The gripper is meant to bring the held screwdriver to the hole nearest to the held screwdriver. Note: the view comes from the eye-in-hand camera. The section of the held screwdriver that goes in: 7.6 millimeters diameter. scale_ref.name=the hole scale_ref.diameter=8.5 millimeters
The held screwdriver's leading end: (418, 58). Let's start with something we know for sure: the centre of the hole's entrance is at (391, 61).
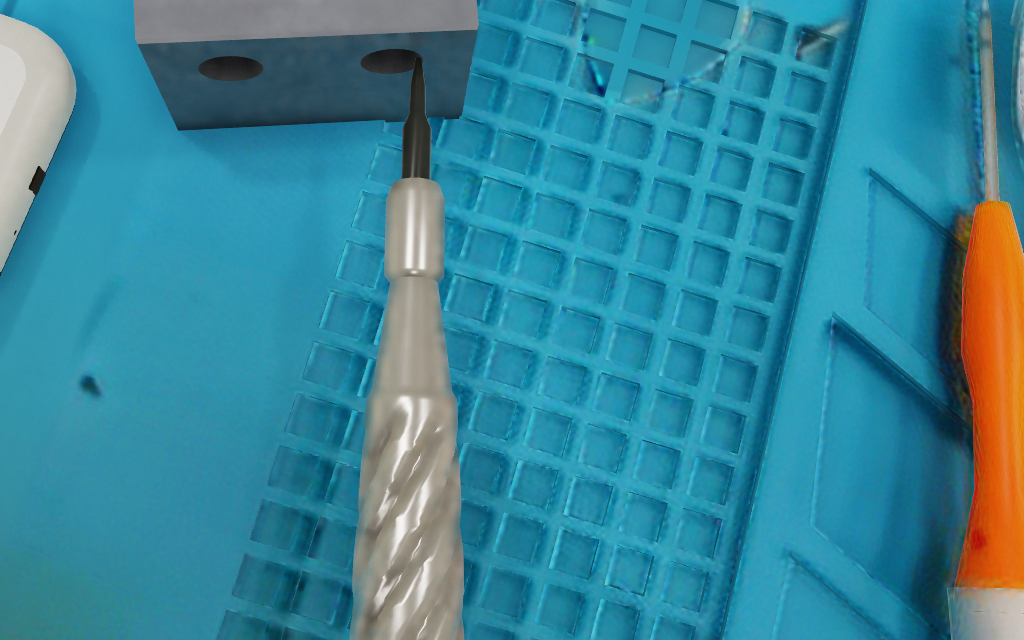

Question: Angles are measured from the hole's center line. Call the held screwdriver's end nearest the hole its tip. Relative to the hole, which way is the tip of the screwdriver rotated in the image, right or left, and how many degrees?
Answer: Right, 5 degrees
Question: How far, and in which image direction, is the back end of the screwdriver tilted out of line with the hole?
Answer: 5° to the left
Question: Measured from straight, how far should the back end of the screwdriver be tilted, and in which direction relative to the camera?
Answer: 3°, away from the camera
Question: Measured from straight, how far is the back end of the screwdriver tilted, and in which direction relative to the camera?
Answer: 3°, toward the camera
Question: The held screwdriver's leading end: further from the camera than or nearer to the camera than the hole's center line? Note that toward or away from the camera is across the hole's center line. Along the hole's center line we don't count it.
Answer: nearer
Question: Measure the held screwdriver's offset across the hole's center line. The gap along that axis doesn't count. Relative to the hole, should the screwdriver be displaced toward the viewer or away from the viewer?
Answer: Away from the viewer
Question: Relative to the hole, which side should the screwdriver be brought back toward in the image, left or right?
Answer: Left
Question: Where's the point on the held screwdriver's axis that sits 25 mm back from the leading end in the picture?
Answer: (414, 237)
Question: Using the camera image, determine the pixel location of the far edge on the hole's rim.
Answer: (393, 73)
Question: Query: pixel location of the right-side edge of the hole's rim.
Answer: (423, 59)
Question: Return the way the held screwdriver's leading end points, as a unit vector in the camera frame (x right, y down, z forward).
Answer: [0.00, -0.97, 0.24]
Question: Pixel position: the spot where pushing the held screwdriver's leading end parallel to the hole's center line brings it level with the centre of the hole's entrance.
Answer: (417, 50)
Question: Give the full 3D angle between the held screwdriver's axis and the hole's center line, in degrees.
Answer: 6
